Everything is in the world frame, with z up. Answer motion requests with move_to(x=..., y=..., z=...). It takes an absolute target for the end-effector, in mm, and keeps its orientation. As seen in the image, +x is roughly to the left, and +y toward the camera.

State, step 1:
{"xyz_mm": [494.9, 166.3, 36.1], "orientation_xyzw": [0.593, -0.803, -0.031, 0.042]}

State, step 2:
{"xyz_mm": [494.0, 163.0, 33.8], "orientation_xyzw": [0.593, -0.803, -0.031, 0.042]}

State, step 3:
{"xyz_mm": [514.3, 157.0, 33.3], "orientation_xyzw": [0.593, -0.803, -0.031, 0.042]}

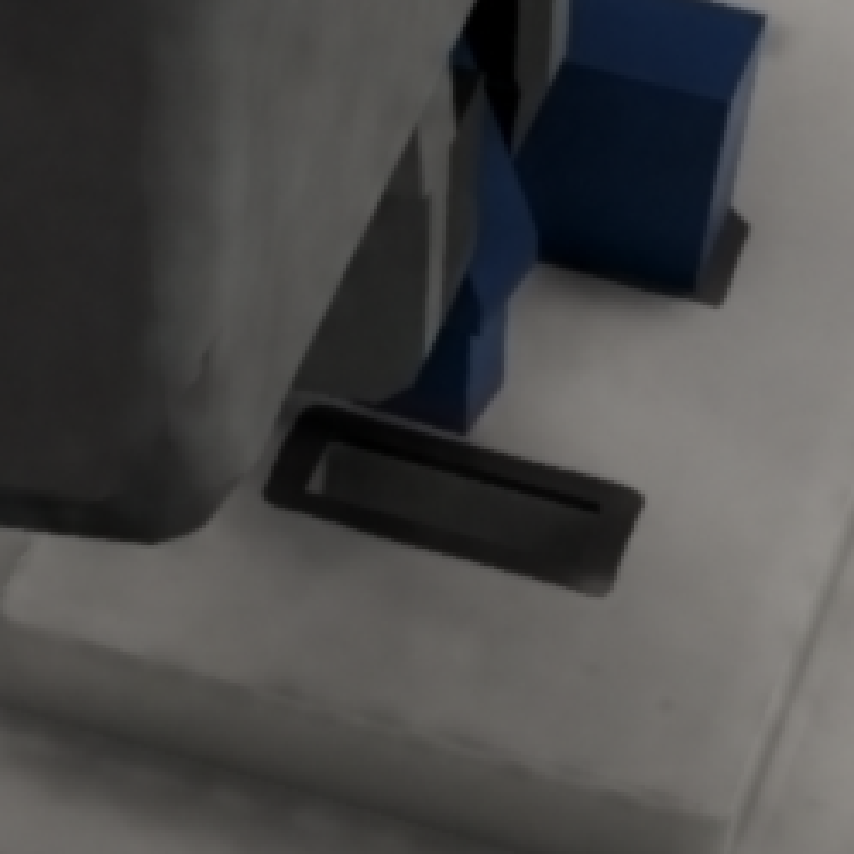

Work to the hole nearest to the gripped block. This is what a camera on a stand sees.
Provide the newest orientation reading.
[0.593, -0.803, -0.031, 0.042]

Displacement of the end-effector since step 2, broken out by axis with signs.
[20.3, -6.0, -0.5]
